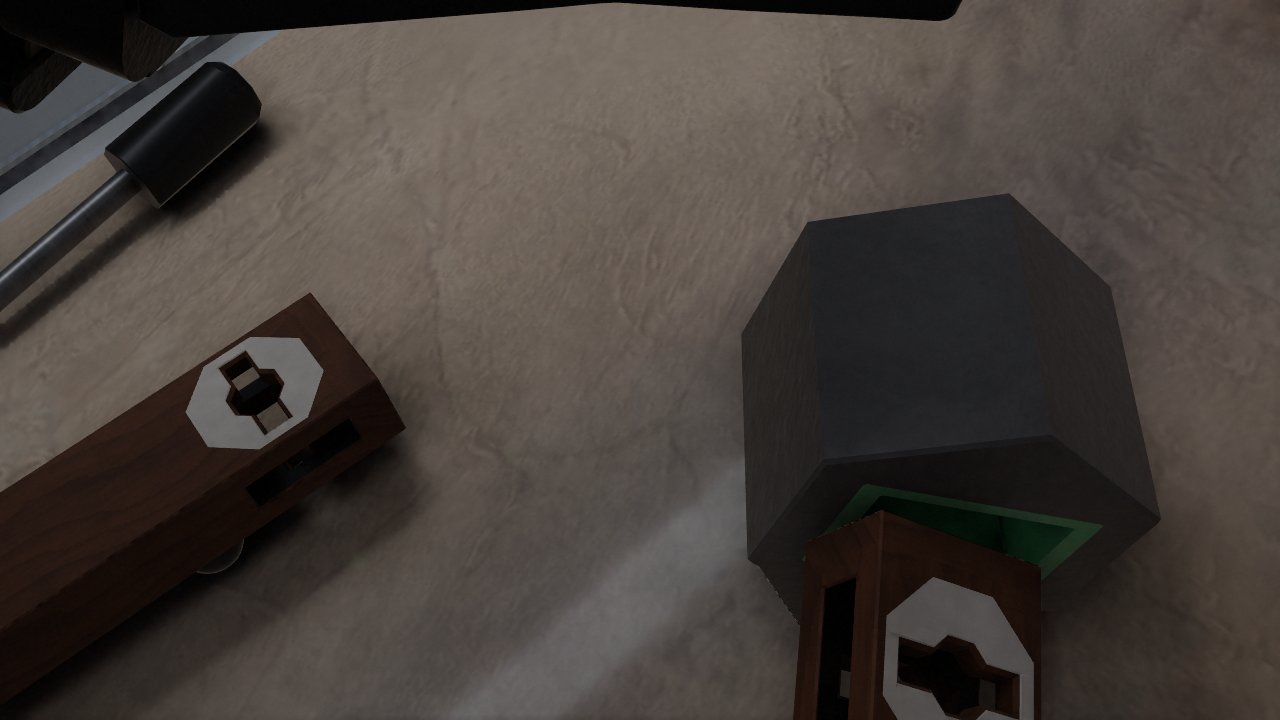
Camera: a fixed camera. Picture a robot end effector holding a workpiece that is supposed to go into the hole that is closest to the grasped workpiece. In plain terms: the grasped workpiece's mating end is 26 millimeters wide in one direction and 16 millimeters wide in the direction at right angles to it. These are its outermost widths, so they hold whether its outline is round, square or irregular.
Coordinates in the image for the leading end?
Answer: (923, 553)
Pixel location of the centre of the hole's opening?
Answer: (948, 543)
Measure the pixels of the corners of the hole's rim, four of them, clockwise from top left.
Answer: (880, 494), (1075, 528), (1010, 587), (827, 557)
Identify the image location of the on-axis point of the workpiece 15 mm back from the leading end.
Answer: (919, 666)
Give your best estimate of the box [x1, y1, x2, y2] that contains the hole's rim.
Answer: [827, 494, 1075, 587]
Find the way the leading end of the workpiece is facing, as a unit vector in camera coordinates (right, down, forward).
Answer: [0.13, -0.88, 0.46]
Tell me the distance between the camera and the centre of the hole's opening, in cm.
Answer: 20.0 cm
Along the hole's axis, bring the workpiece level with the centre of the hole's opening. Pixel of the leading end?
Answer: (920, 526)
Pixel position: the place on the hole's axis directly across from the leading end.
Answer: (952, 570)
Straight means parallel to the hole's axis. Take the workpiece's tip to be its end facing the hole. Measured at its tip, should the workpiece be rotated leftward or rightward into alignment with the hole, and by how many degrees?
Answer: Leftward, 8°
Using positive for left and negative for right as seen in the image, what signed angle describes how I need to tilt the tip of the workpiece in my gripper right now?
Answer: 8°
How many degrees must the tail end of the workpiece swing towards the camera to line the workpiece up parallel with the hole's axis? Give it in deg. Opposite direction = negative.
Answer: 7
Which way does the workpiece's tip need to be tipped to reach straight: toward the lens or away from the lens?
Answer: Away from the lens, by 7°.
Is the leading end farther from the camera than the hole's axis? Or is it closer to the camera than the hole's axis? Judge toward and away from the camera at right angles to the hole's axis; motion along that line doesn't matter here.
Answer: closer
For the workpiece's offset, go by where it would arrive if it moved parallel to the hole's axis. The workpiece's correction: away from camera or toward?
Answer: Away from the camera.
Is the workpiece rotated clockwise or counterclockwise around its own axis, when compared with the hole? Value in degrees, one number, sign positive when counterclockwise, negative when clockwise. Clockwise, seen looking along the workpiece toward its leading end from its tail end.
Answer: -14
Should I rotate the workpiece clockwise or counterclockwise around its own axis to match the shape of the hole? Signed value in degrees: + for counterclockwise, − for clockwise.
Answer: 14
